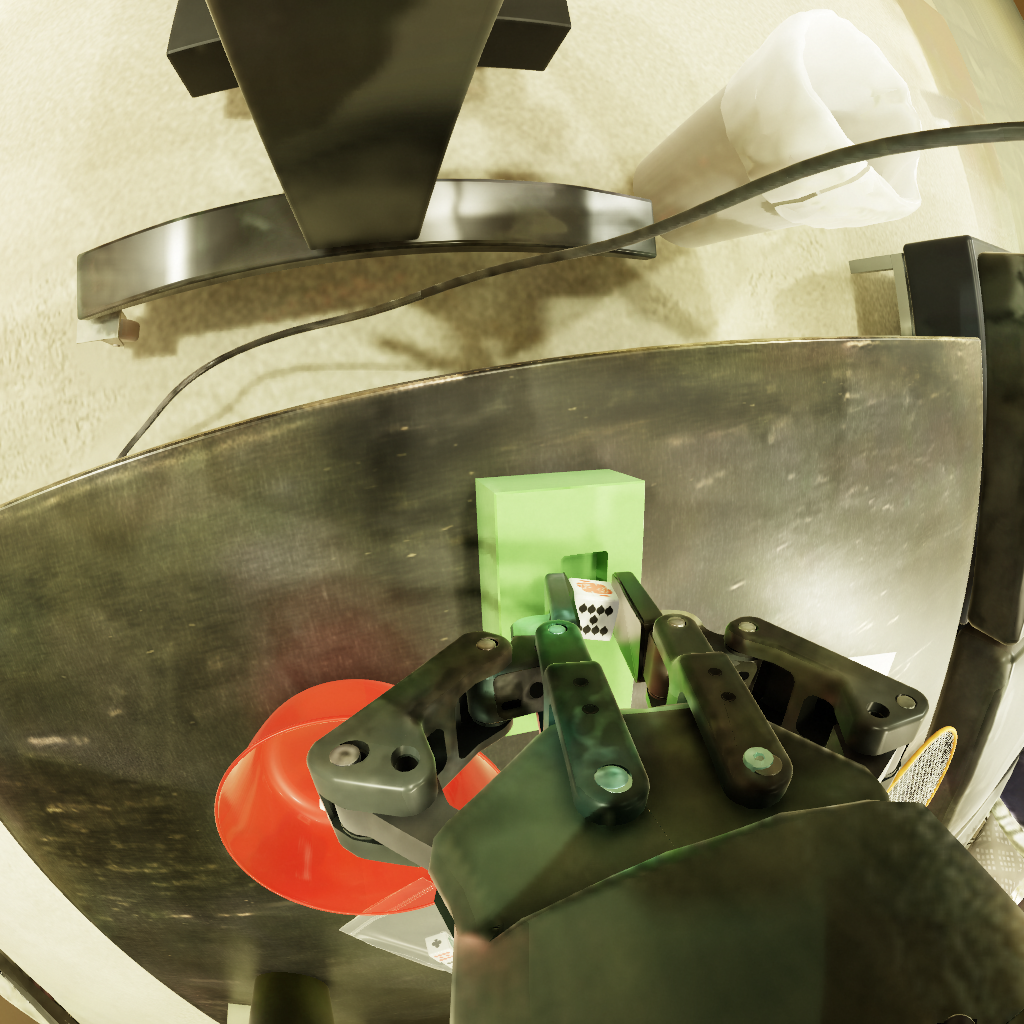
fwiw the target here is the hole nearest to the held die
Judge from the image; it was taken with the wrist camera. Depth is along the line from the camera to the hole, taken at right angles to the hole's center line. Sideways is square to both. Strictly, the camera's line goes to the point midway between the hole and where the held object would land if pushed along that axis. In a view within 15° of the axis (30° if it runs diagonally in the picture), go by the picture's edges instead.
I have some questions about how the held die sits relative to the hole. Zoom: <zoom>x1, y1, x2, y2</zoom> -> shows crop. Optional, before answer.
<zoom>500, 530, 650, 680</zoom>
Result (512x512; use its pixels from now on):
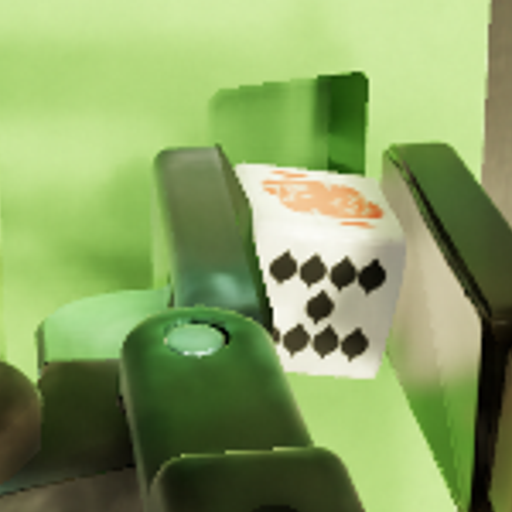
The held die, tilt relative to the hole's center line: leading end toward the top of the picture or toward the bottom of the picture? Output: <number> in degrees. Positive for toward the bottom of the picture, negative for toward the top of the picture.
-12
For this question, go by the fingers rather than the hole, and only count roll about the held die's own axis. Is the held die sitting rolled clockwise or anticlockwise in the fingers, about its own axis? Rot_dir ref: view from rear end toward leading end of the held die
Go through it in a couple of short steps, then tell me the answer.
Across its leading end, its midline runs from (216, 227) to (364, 242)
Square in the fingers, that would run from (215, 237) to (366, 232)
So it's rolled about 8° clockwise
=> Clockwise
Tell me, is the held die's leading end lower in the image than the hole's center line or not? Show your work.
Leading end at (291, 235), hole at (288, 162)
Gap along the axis ≈ 5.4 mm
Pushed straight in, it lands at (271, 216)
Its miss has a component of 52.3 px toward the bottom of the picture
Scale that way ≈ 9.39 px/mm
Offset = 52.3 / 9.39 = 5.6 mm
=> Yes
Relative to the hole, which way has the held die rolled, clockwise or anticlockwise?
Clockwise
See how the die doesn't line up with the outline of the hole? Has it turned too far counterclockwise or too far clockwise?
clockwise
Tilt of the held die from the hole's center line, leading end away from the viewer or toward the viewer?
Away
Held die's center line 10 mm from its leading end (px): (307, 279)
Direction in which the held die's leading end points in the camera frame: [-0.03, -0.27, 0.96]
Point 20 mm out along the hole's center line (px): (371, 231)
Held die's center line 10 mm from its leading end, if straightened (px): (331, 272)
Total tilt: 15°
